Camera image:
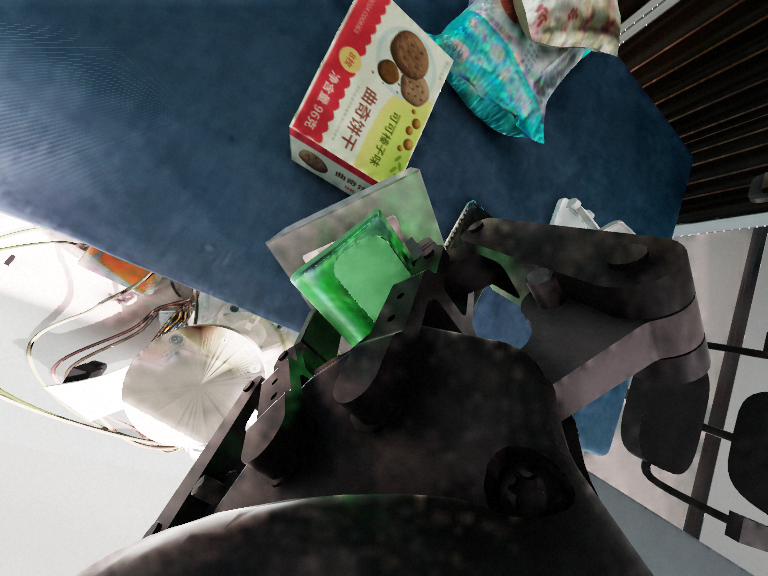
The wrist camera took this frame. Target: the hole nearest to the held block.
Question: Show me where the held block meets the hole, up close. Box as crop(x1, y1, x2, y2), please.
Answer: crop(260, 160, 480, 380)
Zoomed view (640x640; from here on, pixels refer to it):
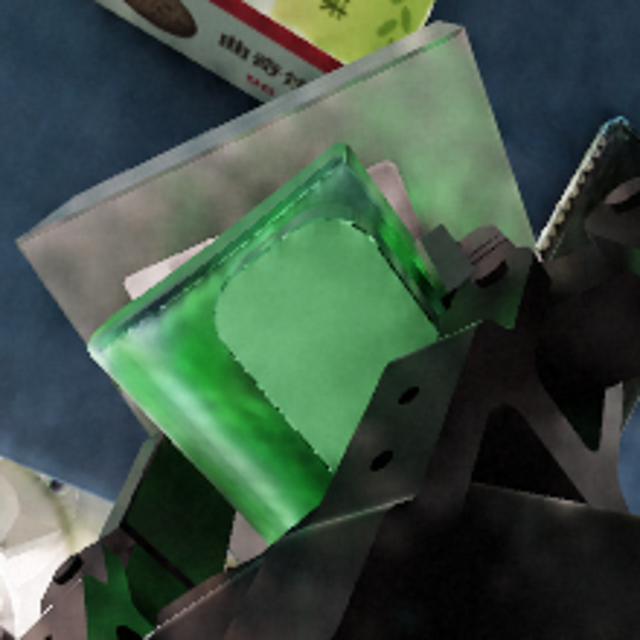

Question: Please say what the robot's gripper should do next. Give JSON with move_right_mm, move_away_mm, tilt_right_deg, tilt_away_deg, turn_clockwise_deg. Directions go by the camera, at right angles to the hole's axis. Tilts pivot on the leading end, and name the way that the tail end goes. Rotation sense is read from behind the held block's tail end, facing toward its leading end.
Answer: {"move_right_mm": 0.2, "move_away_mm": 5.5, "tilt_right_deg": 2, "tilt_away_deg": 7, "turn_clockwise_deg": 12}
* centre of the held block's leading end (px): (321, 359)
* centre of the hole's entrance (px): (322, 356)
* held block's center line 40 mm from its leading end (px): (311, 443)
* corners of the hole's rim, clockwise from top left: (120, 280), (392, 156), (501, 423), (268, 511)
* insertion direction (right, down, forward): [-0.03, -0.46, 0.89]
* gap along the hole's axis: 12.5 mm
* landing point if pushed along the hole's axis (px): (322, 335)
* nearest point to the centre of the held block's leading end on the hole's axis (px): (321, 381)
